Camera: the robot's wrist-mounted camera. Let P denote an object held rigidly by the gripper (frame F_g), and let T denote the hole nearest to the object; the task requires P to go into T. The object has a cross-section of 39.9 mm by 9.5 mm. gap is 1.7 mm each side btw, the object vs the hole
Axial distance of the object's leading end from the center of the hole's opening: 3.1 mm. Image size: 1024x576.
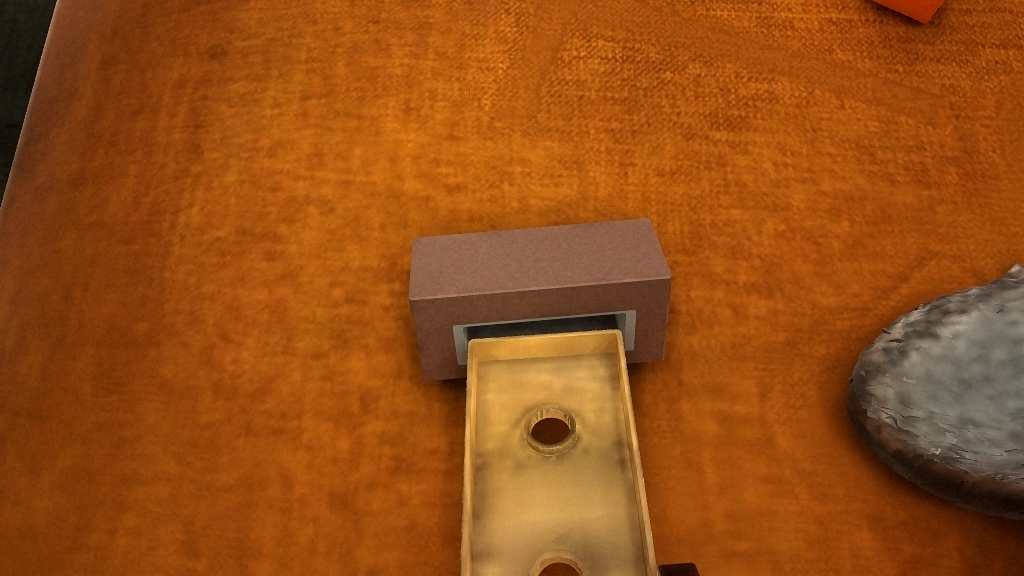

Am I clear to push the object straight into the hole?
Not yet. Tilt the object's back end 4° right and 7° towards the camera, pivoting on its leading end. Twist it 2° clockwise, as seen from its back end. Then slide it straight in.

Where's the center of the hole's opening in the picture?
(545, 338)

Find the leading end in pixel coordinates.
(545, 345)

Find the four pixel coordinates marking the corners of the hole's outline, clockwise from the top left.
(462, 327), (626, 312), (624, 348), (467, 362)

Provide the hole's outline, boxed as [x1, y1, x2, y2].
[462, 312, 626, 362]

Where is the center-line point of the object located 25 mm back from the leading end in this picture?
(549, 424)

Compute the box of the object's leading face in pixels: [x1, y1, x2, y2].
[468, 327, 621, 361]

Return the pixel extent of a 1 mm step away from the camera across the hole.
2.8

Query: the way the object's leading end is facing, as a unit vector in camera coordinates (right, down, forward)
[-0.01, -0.71, 0.70]

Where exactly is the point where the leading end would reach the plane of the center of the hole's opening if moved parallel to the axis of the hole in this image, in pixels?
(544, 337)

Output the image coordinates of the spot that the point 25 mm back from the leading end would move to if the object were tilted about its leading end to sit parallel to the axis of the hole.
(555, 416)
